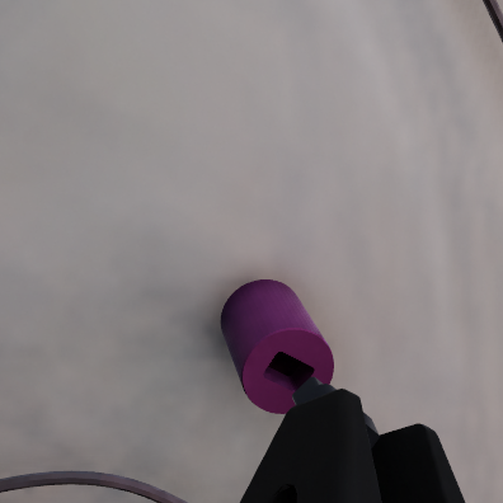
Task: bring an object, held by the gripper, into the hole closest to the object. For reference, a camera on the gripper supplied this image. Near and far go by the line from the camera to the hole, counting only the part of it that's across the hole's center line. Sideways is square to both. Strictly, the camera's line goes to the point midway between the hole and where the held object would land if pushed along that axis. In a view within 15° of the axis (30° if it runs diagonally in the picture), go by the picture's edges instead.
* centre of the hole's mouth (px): (288,372)
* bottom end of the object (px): (317,398)
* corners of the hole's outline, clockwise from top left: (278,350), (316,368), (298,394), (261,376)
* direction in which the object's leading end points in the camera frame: [-0.24, -0.34, 0.91]
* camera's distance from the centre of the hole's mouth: 16.6 cm
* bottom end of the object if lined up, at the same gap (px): (323,441)
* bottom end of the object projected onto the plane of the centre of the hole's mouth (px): (282,334)
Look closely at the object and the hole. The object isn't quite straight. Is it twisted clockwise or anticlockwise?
clockwise
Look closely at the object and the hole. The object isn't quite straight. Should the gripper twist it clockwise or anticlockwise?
anticlockwise
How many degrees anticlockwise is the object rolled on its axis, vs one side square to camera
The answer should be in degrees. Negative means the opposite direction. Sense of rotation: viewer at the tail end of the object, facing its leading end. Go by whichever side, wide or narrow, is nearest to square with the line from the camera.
19
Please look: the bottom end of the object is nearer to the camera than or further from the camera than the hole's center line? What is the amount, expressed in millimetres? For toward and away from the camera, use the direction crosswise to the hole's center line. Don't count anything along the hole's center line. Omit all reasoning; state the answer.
nearer, 8.9 mm
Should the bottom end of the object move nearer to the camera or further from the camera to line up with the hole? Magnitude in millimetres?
further, 8.9 mm
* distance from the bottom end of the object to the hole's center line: 9.2 mm
